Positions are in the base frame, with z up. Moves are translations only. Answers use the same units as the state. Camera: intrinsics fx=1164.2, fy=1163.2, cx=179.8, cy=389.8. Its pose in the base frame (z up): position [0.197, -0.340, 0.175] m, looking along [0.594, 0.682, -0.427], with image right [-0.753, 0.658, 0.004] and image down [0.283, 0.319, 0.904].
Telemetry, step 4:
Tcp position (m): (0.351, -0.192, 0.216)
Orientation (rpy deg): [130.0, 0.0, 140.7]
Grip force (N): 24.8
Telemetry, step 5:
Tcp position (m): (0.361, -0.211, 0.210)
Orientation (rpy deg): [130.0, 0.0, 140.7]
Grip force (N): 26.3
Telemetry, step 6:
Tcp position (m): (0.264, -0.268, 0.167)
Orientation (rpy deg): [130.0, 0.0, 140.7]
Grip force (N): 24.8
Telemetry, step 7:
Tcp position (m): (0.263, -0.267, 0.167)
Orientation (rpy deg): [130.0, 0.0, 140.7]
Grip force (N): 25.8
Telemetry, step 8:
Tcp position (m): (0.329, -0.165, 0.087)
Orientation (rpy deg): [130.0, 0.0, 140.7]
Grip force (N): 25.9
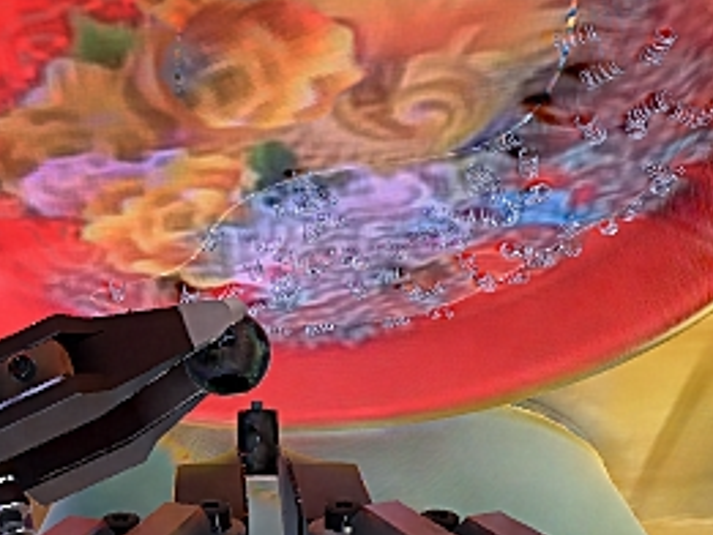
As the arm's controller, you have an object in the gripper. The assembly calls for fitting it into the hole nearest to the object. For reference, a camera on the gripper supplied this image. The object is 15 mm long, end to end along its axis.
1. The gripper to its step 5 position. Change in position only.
(0.032, -0.046, 0.123)
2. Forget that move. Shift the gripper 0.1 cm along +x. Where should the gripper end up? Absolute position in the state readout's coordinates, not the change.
(0.330, -0.165, 0.087)
